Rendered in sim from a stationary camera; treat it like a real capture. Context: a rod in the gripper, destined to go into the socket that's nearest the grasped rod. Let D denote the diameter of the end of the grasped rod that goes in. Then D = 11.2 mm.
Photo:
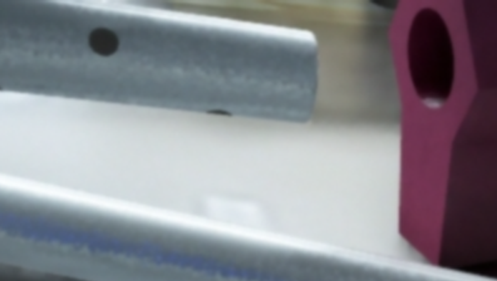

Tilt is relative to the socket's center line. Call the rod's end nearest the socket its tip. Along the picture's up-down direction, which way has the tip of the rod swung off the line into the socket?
Downward
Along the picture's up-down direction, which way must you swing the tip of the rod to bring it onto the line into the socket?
Upward
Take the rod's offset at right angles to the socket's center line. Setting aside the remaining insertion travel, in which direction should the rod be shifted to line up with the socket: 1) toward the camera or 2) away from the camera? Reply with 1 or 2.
2
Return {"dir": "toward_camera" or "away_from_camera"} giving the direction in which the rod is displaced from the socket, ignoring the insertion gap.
{"dir": "toward_camera"}
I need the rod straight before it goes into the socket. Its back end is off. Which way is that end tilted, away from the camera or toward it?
Away from the camera.
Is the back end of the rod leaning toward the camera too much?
No
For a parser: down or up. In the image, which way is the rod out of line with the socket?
down
